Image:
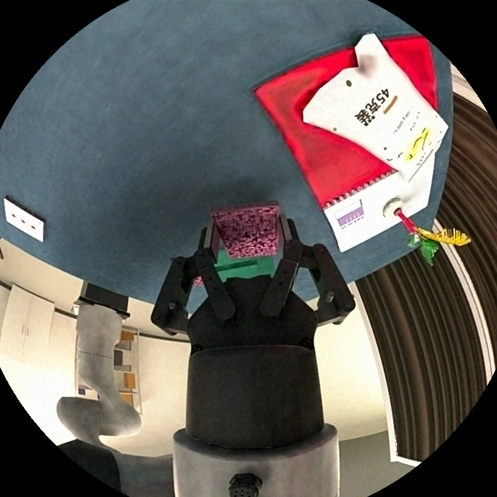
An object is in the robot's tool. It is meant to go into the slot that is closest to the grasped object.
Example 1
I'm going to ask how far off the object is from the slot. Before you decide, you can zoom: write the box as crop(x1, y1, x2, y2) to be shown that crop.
crop(170, 180, 330, 340)
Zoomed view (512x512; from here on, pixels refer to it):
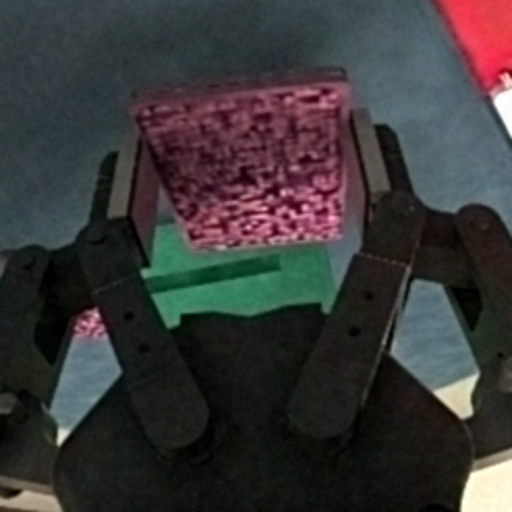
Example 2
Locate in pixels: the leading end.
[265, 238]
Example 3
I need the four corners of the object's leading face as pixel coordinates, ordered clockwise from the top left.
[191, 239], [339, 225], [341, 238], [191, 252]
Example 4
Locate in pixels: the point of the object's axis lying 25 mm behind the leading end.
[259, 206]
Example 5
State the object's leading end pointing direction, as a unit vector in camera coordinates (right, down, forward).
[0.10, 0.48, 0.87]
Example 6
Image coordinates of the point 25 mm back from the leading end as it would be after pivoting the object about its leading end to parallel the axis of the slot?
[258, 200]
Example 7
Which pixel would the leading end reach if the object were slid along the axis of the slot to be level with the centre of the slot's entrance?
[272, 282]
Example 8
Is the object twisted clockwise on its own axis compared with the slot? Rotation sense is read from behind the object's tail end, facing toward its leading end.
yes
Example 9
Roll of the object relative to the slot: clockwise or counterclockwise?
clockwise
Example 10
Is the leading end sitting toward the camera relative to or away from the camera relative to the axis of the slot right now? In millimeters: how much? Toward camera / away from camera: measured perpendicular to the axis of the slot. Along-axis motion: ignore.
11.5 mm toward
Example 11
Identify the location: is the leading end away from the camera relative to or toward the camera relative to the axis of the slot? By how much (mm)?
11.5 mm toward
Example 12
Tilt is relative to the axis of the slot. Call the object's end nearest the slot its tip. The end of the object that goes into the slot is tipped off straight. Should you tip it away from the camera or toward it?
toward
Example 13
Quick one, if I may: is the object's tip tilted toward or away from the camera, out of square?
Away
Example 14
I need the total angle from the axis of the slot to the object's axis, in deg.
6
